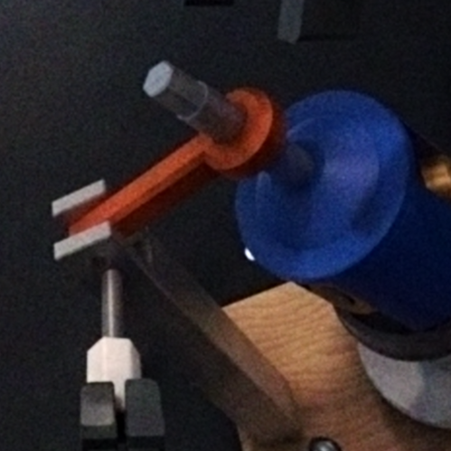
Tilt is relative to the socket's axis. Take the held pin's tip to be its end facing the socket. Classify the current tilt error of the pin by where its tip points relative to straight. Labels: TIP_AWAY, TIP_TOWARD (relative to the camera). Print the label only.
TIP_AWAY

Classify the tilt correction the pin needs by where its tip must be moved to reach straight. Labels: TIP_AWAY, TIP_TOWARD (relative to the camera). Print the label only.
TIP_TOWARD

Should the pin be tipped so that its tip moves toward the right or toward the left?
Its tip should move toward the left.

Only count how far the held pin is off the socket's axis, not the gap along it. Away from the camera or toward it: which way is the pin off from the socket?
away

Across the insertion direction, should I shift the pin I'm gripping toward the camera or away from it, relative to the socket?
I should shift it toward the camera.

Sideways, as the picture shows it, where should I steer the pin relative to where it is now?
Further left

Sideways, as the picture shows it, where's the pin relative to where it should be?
Too far right
